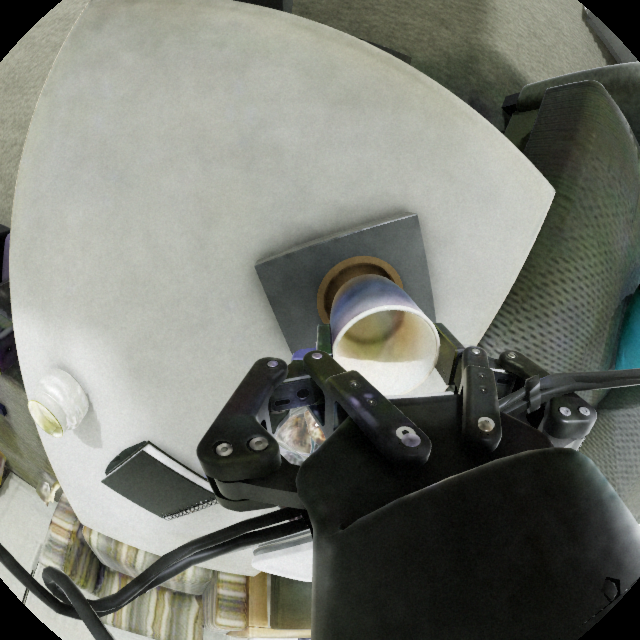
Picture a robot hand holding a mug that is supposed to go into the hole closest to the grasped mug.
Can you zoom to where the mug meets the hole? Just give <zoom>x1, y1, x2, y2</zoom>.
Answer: <zoom>270, 240, 430, 400</zoom>
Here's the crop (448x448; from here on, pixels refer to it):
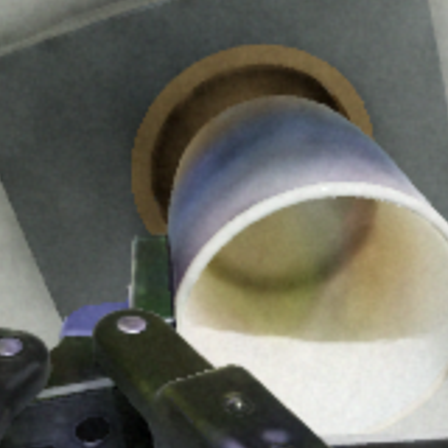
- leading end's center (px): x=274, y=191
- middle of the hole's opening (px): x=256, y=168
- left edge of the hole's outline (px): x=150, y=171
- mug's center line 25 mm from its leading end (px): x=291, y=234
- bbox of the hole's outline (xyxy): [150, 63, 357, 263]
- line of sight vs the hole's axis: 25.0°
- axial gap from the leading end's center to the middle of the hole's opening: 19.2 mm
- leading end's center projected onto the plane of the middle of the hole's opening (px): x=258, y=165
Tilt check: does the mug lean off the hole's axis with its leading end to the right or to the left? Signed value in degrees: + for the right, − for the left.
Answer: 4.9
